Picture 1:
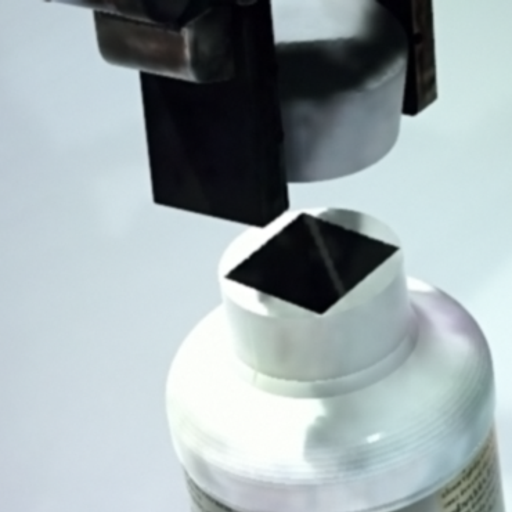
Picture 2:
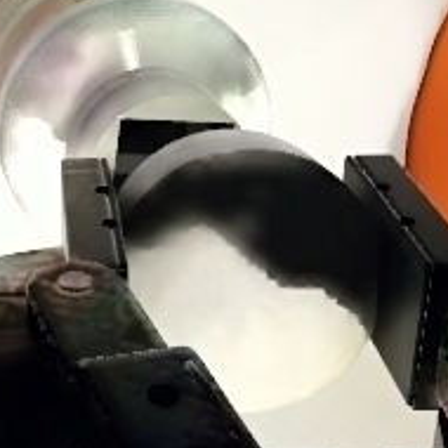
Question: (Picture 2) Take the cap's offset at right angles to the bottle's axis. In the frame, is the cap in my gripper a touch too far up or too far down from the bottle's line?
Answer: down

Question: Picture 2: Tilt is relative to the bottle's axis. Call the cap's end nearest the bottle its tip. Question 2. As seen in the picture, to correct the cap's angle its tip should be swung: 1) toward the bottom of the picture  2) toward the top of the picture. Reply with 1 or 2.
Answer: 2

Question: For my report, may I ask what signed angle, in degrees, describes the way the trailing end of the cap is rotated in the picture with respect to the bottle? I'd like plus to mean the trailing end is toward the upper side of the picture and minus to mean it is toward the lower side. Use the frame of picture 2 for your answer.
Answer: +8.6°

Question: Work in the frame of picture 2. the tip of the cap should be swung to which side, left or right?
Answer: left

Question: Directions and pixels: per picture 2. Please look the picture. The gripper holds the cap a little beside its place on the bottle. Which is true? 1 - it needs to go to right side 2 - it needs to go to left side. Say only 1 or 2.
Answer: 2

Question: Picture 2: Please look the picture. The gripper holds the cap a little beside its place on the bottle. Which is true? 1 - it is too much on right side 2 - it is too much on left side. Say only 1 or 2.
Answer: 1

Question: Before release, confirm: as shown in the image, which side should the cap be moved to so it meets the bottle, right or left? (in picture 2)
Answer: Left
